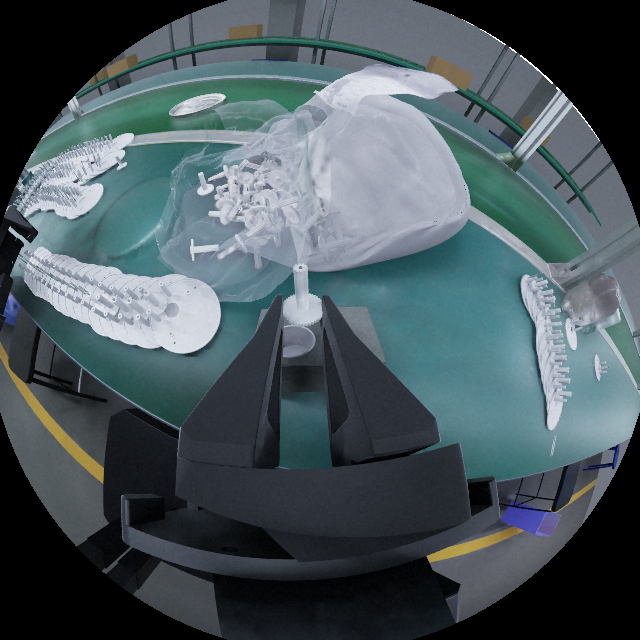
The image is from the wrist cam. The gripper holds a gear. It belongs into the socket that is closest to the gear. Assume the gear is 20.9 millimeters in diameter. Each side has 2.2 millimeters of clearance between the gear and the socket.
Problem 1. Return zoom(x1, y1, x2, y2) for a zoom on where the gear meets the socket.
zoom(180, 220, 370, 410)
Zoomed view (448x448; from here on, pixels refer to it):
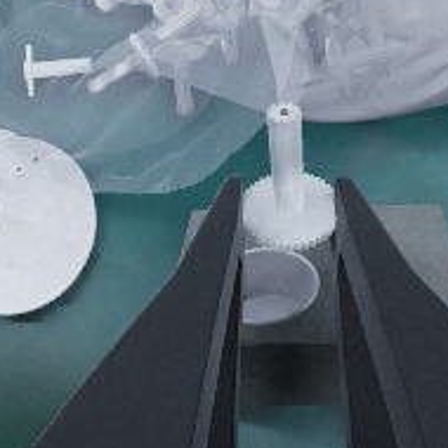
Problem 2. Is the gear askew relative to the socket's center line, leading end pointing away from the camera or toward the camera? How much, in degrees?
away, 13.1°
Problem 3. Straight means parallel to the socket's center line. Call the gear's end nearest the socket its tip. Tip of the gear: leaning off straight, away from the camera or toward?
Away
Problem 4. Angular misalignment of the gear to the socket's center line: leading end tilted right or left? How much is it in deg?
right, 1.1°
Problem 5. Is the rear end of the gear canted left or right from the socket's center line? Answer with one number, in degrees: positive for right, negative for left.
-1.1
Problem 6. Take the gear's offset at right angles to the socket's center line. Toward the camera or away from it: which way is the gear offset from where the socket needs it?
Toward
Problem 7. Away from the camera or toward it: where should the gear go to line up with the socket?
Away from it
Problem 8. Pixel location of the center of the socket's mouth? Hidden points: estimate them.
[263, 283]
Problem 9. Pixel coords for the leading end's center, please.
[289, 216]
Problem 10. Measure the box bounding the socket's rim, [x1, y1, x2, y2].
[212, 250, 315, 320]
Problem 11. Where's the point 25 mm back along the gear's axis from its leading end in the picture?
[284, 122]
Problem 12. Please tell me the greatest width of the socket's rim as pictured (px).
103 px
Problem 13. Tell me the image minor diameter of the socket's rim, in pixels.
70 px
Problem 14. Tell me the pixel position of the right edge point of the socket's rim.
[314, 279]
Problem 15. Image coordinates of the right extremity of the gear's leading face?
[339, 212]
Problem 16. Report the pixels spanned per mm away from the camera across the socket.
2.8
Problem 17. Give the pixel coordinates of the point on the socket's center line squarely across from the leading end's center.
[256, 202]
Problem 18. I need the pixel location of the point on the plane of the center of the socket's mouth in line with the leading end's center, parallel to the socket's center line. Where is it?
[293, 298]
